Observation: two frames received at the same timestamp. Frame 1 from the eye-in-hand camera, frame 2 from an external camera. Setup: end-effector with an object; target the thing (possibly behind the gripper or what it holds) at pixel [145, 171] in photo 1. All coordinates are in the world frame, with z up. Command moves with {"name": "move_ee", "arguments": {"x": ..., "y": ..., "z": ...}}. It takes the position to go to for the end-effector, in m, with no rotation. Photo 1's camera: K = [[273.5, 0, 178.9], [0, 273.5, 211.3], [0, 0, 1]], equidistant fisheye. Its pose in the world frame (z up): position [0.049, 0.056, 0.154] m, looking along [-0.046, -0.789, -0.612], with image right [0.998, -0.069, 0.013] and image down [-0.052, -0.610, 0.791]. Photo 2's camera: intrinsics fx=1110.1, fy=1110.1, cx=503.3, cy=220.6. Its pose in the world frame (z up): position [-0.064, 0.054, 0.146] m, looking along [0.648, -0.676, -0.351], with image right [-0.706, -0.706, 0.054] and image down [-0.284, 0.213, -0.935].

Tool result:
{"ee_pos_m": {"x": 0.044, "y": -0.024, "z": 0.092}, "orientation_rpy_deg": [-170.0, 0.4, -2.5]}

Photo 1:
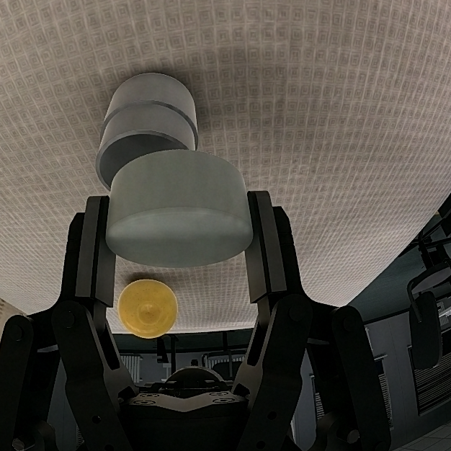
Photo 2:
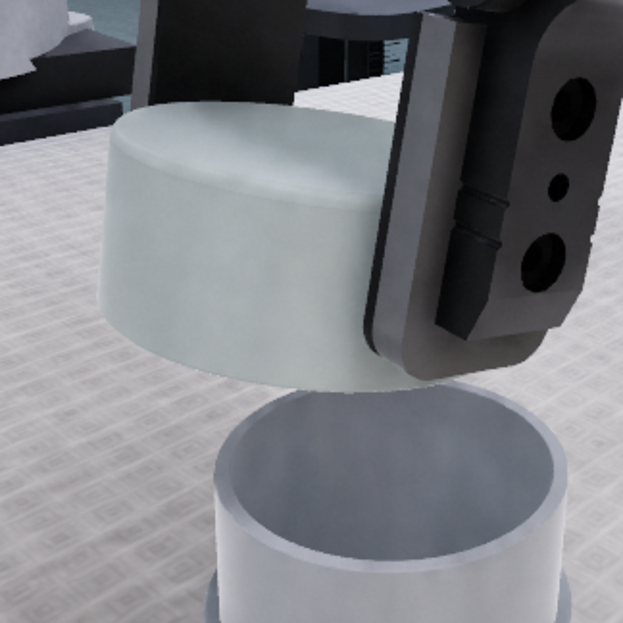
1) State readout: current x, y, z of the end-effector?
{"x": 0.044, "y": -0.024, "z": 0.092}
